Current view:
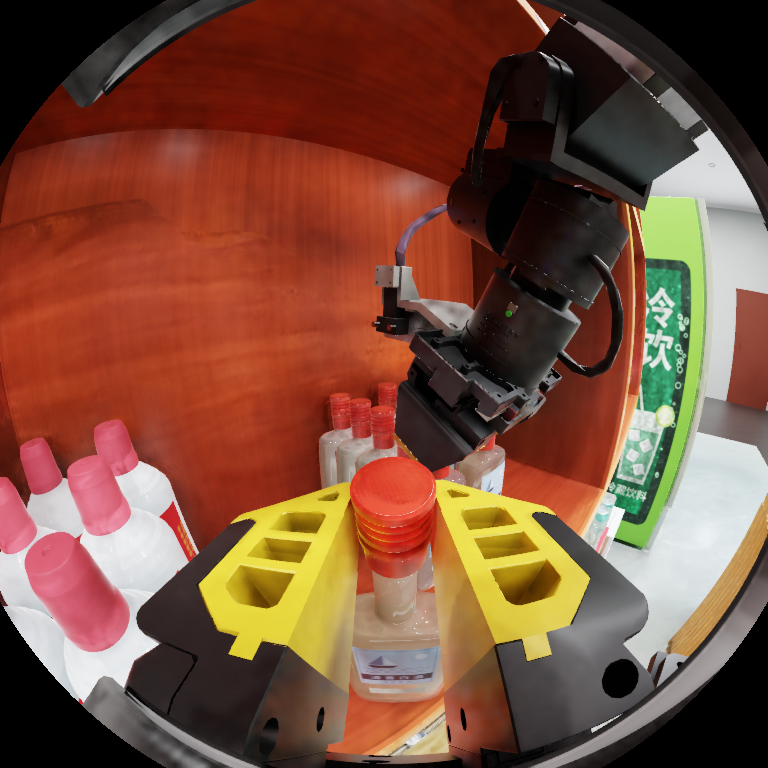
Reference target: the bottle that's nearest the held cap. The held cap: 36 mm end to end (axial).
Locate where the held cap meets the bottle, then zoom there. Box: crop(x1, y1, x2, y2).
crop(250, 380, 510, 640)
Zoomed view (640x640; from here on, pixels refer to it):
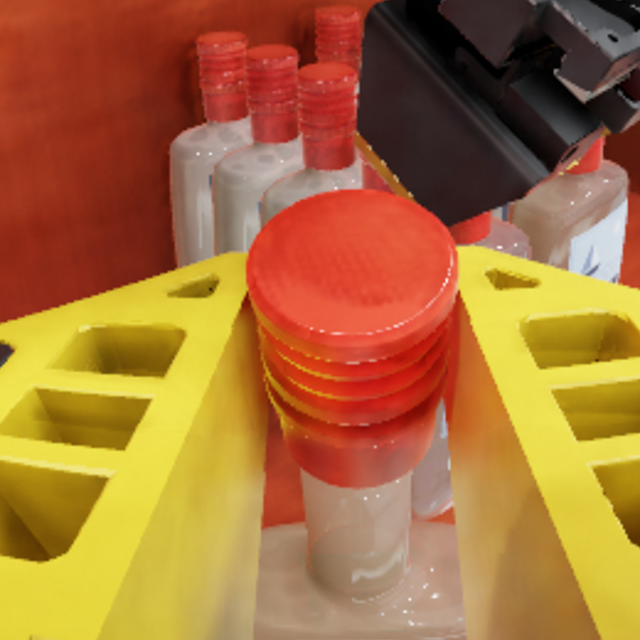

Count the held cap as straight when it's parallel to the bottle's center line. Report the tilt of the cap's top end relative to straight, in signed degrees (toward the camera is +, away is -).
+15°

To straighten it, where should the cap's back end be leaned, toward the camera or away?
It should be leaned away from the camera.

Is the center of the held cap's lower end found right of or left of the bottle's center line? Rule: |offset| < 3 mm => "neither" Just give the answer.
neither

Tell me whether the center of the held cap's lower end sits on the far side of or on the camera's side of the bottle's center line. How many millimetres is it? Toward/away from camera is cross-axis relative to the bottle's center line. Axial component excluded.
camera's side, 10.3 mm

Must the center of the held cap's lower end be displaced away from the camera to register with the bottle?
yes
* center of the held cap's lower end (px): (358, 425)
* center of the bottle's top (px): (356, 459)
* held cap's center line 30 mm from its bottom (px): (353, 294)
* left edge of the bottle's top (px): (299, 460)
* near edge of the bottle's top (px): (357, 501)
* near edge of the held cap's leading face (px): (360, 491)
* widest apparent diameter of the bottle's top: 113 px
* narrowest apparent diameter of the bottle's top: 79 px
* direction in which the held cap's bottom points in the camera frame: [0.05, 0.87, 0.48]
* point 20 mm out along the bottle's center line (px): (353, 373)
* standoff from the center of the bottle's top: 19.0 mm
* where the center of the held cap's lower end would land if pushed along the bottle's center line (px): (360, 506)
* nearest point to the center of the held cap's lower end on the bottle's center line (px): (354, 378)
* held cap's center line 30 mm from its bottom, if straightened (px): (354, 249)
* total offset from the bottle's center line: 10.3 mm
